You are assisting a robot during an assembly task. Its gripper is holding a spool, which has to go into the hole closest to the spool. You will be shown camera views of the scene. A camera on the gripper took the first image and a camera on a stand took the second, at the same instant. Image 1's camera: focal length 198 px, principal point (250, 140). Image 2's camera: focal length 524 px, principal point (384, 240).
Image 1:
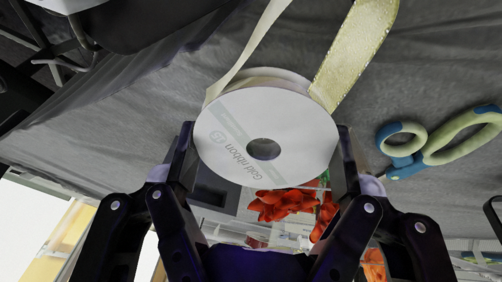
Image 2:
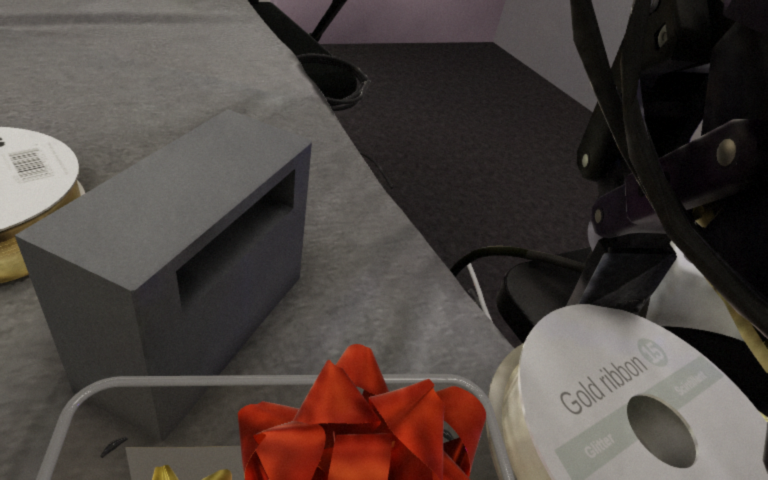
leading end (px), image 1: (245, 175)
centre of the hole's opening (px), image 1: (197, 191)
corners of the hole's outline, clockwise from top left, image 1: (170, 174), (228, 191), (224, 208), (162, 191)
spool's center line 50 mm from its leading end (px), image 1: (268, 128)
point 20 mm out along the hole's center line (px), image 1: (200, 185)
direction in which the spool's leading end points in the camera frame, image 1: [-0.29, 0.67, 0.69]
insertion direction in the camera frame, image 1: [-0.38, 0.50, 0.78]
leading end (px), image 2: (503, 380)
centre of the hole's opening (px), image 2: (244, 234)
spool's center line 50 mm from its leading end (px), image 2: (666, 457)
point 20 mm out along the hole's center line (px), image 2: (292, 255)
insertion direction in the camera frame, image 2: [-0.91, -0.37, 0.20]
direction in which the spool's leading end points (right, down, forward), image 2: [-0.90, -0.43, 0.00]
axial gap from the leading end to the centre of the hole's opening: 100 mm
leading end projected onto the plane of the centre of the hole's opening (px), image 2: (200, 247)
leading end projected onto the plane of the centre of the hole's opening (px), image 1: (214, 206)

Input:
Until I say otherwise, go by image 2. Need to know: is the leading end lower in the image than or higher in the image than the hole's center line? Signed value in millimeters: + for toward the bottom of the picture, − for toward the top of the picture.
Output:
+10

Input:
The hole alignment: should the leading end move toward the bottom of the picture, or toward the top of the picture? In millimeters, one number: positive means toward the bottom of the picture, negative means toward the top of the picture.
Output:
-10

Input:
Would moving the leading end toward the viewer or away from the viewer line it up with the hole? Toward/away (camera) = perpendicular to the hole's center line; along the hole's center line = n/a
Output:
away

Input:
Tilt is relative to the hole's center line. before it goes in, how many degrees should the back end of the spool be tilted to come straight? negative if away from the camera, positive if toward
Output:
+12°

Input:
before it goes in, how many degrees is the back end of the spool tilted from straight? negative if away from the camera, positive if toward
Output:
-12°

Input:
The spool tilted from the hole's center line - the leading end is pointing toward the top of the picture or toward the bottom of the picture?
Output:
up

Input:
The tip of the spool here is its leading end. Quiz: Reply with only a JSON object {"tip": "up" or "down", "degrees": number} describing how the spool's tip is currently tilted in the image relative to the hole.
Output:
{"tip": "up", "degrees": 2}

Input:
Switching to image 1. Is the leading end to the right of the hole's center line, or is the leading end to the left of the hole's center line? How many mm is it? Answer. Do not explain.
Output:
right, 22 mm
